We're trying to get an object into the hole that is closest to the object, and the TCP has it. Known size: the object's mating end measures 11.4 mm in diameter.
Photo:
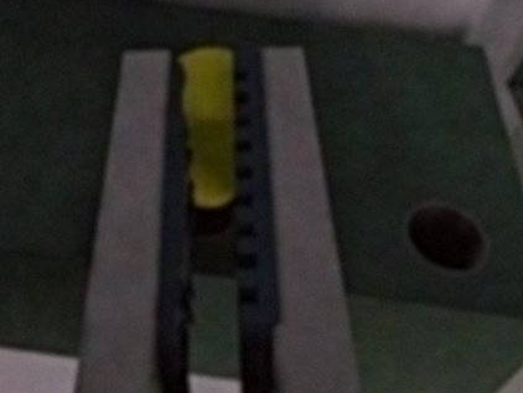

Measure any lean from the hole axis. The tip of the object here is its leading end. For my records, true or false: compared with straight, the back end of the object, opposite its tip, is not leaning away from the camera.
True
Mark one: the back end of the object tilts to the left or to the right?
left
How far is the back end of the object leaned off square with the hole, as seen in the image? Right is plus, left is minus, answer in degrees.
-7°
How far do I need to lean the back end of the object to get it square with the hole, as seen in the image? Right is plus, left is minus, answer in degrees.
7°
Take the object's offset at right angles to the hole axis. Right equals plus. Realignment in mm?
-1 mm
